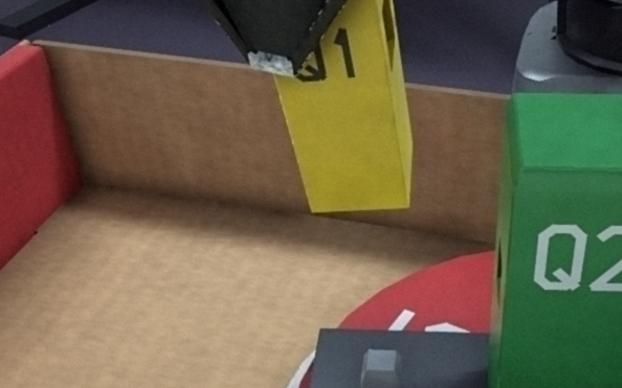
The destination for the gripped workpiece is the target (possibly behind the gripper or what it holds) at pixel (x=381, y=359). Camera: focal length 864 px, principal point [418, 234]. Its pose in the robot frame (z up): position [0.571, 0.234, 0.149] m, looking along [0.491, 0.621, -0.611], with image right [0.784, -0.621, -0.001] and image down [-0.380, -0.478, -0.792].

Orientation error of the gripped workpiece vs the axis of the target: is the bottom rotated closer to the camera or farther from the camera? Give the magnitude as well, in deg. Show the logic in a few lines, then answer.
Bottom at [363, 177]
20 mm back along its center line: [341, 66]
If it were straight, that would be at [357, 52]
The difference has a component of 10.8 px closer to the camera
At about 3.42 px/mm, that's 10.8 / 3.42 = 3.2 mm
Its rear end leans asin(3.2 / 20) = 9° that way, so its bottom points farther from the camera
Answer: Farther, 9°
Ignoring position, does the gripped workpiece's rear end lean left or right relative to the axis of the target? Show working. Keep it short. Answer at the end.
Bottom at [363, 177]
20 mm back along its center line: [341, 66]
If it were straight, that would be at [357, 52]
The difference has a component of 17.0 px left
At about 7.63 px/mm, that's 17.0 / 7.63 = 2.2 mm
Its rear end leans asin(2.2 / 20) = 6° that way, so its bottom points right
Answer: Left
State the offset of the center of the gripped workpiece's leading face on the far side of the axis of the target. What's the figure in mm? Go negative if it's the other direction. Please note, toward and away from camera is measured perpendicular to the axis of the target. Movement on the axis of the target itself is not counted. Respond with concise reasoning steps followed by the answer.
Bottom at [363, 177], target at [381, 359]
Gap along the axis ≈ 35.7 mm
Pushed straight on, it lands at [372, 349]
Its miss has a component of 10.3 px farther from the camera
Scale that way ≈ 4.21 px/mm
Offset = 10.3 / 4.21 = 2.4 mm
Answer: 2.4
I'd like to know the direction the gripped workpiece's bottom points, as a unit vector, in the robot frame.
[0.18, 0.07, -0.98]
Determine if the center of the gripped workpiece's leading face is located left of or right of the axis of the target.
Left
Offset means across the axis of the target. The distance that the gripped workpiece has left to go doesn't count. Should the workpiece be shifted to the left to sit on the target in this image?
No
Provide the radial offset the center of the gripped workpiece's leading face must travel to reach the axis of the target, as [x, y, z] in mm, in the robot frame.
[-0.2, -2.8, 0.0]
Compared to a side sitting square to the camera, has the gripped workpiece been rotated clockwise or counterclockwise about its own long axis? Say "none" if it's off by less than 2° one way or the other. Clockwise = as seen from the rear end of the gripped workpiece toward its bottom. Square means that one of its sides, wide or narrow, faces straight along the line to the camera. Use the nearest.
Clockwise
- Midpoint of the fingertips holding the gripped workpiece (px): [298, 28]
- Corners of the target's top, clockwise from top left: [365, 347], [399, 348], [397, 372], [362, 371]
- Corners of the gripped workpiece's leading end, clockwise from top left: [322, 148], [412, 143], [409, 209], [311, 214]
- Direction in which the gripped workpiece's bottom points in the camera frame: [0.10, 0.68, 0.73]
